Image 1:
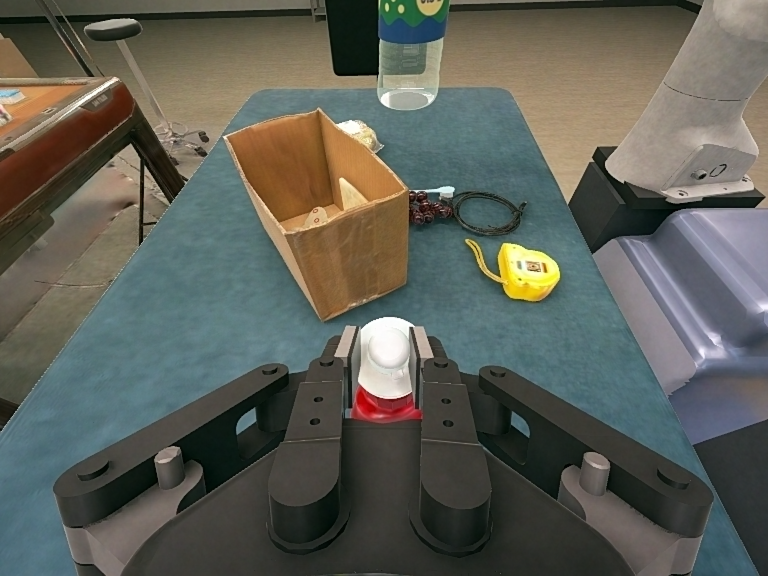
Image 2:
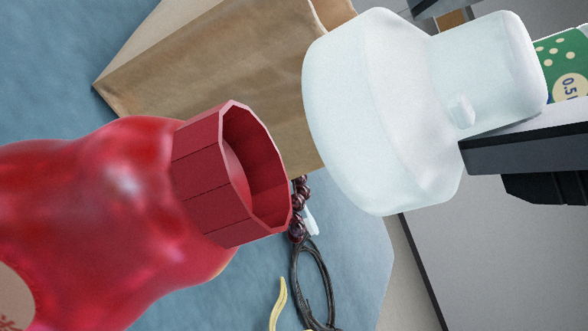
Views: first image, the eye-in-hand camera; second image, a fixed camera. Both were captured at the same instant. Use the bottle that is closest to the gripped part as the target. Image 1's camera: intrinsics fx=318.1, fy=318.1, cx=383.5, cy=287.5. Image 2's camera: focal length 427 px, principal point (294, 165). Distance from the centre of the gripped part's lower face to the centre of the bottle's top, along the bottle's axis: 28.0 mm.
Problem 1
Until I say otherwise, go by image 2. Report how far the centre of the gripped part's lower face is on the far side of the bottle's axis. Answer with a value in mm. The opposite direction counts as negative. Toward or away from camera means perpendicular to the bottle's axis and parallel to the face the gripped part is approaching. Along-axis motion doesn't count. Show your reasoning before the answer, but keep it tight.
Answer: Image 2: leading end at (359, 125), bottle at (259, 165)
Image 1: leading end at (389, 359), bottle at (390, 373)
Let g be the gap along the axis, d the offset away from image 2's camera, and s the offset downward in image 2
s ≈ -0.2 mm
In image 2 it looks 24.1 mm out along the axis: 0.92 g + 0.4 d = 24.1
In image 1 it looks 7.7 mm out along the axis: 0.41 g + 0.91 d - 0.03 s = 7.7
Solving: g = 28.0 mm, d = -4.2 mm
So: -4.2
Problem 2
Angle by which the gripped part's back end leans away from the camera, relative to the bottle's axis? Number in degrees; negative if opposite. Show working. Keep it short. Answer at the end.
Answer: If it were straight, the gripped part would be seen about 81° from end-on
It's seen about 64° from end-on
Its back end leans 81 - 64 = 17° towards the camera, so its leading end points away from the camera
So: -17
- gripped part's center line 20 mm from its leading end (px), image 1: (389, 352)
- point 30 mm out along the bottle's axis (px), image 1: (390, 351)
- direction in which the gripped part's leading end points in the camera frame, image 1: [0.03, 0.39, 0.92]
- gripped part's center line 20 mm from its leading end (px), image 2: (445, 91)
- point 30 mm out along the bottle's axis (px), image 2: (370, 121)
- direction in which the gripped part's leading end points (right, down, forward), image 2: [-0.76, 0.28, 0.58]
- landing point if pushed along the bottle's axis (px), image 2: (253, 167)
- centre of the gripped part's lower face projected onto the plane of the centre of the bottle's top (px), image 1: (390, 379)
